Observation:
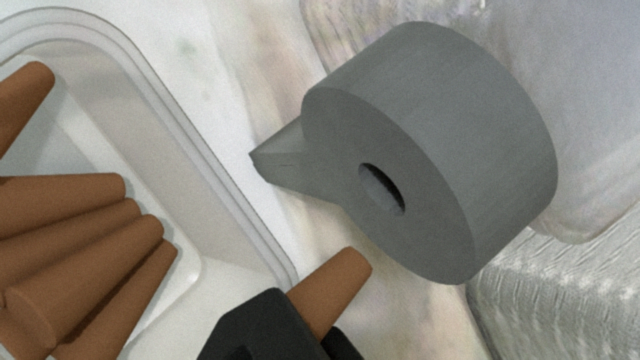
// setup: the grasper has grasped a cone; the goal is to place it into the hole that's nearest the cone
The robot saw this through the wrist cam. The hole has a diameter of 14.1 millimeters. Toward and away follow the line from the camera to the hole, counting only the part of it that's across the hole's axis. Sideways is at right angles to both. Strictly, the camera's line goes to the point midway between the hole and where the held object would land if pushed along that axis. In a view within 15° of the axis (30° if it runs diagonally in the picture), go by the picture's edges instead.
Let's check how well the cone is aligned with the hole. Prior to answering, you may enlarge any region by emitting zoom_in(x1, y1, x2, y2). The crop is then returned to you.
zoom_in(290, 120, 530, 360)
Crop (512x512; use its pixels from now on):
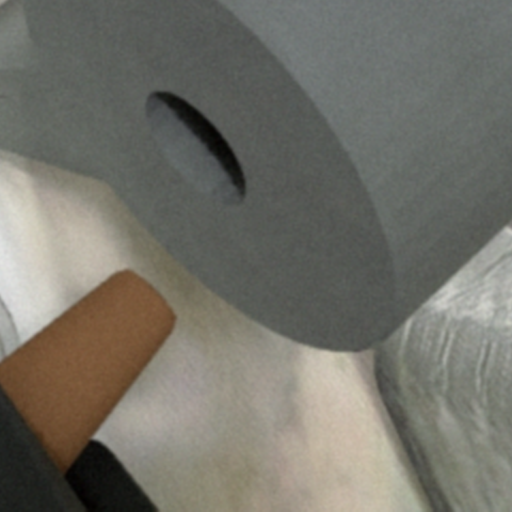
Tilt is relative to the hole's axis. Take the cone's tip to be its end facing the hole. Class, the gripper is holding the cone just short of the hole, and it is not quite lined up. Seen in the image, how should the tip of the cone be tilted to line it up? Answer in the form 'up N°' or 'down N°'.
down 4.7°
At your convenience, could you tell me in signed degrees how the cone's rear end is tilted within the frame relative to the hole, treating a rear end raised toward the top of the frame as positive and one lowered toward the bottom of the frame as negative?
-4.7°
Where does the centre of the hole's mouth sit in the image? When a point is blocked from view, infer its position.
(194, 148)
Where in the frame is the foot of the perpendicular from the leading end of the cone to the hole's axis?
(94, 232)
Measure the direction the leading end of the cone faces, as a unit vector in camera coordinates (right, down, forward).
[0.71, -0.69, 0.16]
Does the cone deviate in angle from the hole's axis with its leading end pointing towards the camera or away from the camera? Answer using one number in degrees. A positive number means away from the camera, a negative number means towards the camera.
-11.6
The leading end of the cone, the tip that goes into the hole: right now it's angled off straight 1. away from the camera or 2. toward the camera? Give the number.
2
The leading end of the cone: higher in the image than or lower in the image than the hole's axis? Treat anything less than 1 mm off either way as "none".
lower
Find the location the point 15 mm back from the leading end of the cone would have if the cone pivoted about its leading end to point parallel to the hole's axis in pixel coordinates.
(38, 392)
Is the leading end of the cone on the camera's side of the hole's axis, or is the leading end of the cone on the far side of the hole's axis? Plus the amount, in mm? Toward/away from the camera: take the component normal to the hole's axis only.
camera's side, 2.2 mm
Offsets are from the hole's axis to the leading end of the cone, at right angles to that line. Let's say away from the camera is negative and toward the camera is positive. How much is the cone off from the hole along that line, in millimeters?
+2.2 mm
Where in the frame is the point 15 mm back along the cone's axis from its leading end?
(42, 404)
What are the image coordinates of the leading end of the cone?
(153, 291)
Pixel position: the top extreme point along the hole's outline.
(148, 94)
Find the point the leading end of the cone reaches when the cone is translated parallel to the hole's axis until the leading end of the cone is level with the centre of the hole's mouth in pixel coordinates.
(254, 204)
